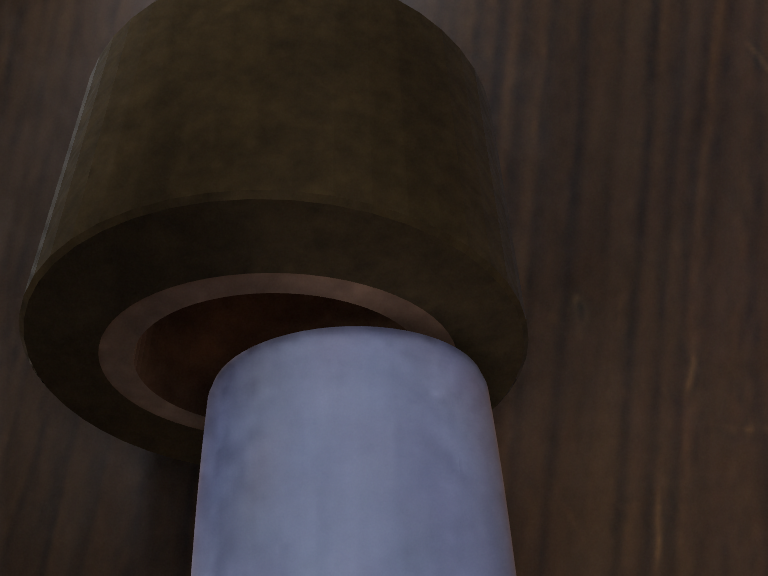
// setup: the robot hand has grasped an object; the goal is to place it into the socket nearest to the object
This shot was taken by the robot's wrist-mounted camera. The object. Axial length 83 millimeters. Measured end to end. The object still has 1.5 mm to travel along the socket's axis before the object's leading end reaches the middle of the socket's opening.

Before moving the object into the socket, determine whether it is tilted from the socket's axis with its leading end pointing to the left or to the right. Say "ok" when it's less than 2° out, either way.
ok
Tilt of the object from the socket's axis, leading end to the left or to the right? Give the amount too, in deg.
left, 1.2°
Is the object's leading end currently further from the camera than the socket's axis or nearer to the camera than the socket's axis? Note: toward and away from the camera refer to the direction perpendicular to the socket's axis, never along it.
further
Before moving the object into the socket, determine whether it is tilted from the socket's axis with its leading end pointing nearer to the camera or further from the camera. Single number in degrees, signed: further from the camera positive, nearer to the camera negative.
1.2
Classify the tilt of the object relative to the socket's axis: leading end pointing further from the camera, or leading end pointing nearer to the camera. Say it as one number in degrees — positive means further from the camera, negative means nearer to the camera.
1.2
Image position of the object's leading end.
[348, 391]
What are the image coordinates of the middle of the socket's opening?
[281, 368]
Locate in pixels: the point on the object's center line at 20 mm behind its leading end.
[353, 543]
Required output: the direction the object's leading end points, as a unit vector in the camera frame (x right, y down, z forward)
[-0.05, -0.78, 0.63]
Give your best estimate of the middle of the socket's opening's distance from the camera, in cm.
10.3 cm
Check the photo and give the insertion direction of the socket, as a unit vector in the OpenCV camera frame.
[-0.03, -0.79, 0.61]
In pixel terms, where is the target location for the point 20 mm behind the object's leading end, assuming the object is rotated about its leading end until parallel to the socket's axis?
[349, 545]
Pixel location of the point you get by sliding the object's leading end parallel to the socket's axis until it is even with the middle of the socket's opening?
[348, 381]
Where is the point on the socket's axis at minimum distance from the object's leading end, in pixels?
[280, 378]
